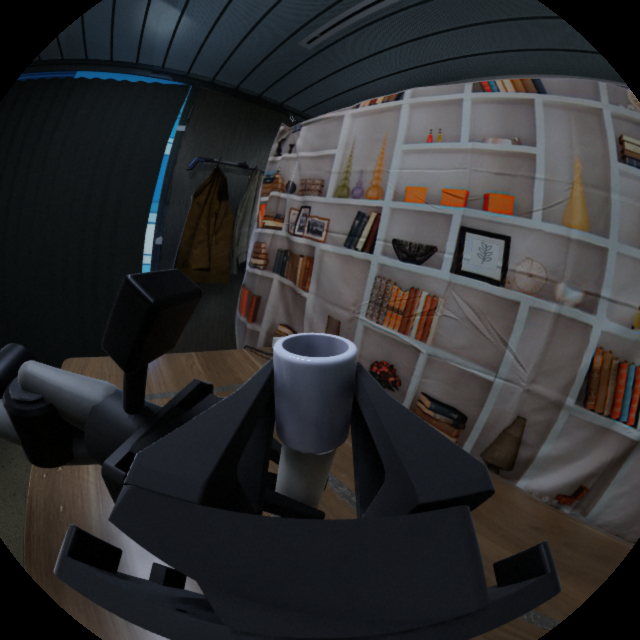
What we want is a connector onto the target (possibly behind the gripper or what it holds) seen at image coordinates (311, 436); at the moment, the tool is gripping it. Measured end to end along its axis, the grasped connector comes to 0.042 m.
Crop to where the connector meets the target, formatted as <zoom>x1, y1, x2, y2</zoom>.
<zoom>200, 290, 400, 490</zoom>
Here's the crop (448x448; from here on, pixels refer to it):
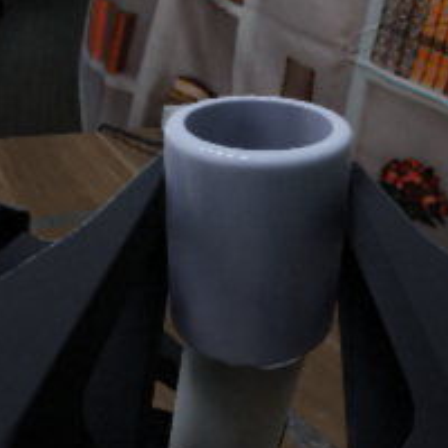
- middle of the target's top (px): (249, 327)
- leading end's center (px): (252, 314)
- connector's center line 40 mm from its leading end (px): (258, 133)
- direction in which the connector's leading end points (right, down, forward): [-0.04, 0.97, 0.25]
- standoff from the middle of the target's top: 4 mm
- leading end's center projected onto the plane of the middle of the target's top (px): (248, 328)
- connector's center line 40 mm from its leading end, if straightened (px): (289, 136)
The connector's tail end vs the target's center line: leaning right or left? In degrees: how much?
left, 8°
